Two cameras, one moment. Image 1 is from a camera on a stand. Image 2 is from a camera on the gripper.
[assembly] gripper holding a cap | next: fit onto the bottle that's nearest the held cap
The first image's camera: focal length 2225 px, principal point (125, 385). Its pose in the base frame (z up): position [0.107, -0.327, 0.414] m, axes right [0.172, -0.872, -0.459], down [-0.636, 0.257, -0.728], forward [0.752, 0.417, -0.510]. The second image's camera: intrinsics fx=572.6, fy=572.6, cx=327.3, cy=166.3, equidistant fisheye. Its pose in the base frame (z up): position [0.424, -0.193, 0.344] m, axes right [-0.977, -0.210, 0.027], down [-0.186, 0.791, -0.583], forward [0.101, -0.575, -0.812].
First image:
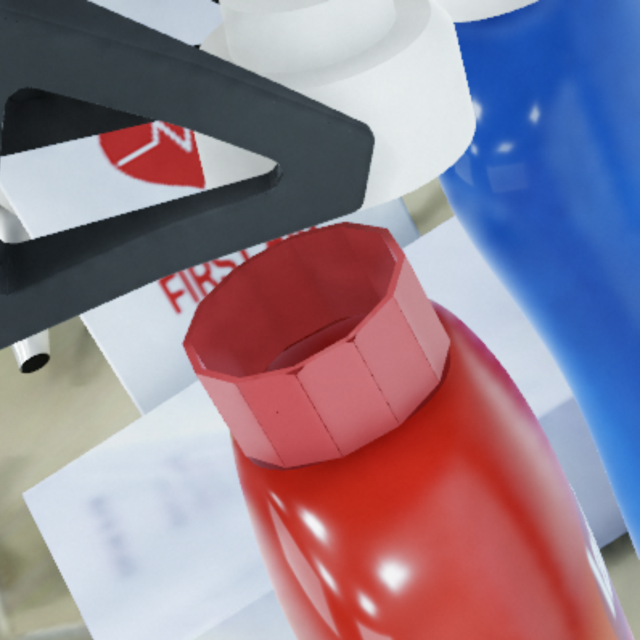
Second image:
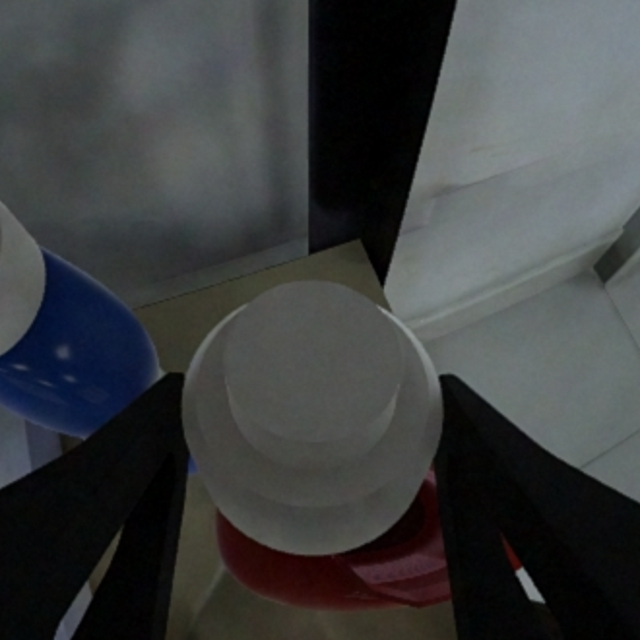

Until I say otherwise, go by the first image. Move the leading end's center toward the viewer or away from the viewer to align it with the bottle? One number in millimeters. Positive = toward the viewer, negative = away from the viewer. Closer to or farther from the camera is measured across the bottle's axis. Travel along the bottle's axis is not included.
20.0
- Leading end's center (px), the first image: (339, 148)
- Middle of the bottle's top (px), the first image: (291, 299)
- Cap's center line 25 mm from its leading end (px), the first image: (308, 19)
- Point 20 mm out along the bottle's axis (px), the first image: (240, 208)
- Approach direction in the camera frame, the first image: [0.46, 0.73, 0.51]
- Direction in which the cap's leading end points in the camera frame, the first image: [0.25, 0.80, 0.55]
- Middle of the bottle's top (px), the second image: (423, 513)
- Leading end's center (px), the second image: (312, 437)
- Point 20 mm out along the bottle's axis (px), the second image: (444, 511)
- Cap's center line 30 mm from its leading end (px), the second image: (311, 365)
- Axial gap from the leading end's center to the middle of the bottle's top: 10.2 mm
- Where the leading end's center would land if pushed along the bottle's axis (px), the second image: (311, 444)
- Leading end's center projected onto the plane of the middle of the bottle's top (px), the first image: (363, 194)
